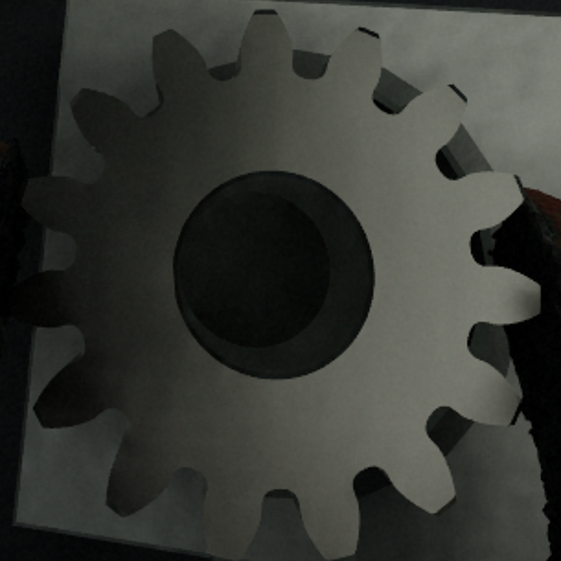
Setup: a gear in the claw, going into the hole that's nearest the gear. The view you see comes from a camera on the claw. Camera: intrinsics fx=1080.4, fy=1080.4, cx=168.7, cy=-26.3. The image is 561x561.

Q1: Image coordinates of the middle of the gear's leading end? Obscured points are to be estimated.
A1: (254, 268)

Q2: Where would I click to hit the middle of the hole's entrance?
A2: (297, 267)

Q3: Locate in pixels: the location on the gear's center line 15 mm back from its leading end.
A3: (264, 270)

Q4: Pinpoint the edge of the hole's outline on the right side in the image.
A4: (498, 270)

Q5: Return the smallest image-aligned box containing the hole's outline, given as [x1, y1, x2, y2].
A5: [111, 73, 497, 471]

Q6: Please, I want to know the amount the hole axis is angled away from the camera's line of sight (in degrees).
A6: 6

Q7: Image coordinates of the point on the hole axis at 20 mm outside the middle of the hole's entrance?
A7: (280, 284)

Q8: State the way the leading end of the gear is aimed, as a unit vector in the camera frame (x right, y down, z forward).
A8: [0.02, 0.25, 0.97]

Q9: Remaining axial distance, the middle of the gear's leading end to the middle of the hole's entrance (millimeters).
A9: Unclear from nearly end-on: probably 9 to 23 mm. A side view would help.

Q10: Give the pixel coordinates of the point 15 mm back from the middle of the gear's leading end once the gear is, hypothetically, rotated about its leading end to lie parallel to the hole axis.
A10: (234, 282)

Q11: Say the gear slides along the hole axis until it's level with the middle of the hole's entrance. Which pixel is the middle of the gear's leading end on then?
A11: (269, 257)

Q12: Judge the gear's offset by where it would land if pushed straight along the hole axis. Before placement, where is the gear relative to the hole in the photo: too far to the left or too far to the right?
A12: It's too far to the left.

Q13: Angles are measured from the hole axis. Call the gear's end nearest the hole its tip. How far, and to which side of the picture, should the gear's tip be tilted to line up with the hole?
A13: 10° to the right

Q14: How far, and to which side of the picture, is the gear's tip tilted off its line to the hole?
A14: 10° to the left

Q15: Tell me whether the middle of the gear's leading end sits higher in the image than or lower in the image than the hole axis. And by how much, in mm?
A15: 1 mm higher

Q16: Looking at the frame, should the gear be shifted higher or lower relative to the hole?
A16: Lower

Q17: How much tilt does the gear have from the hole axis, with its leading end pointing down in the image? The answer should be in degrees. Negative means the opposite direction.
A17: 4

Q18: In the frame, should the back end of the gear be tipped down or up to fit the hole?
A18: down
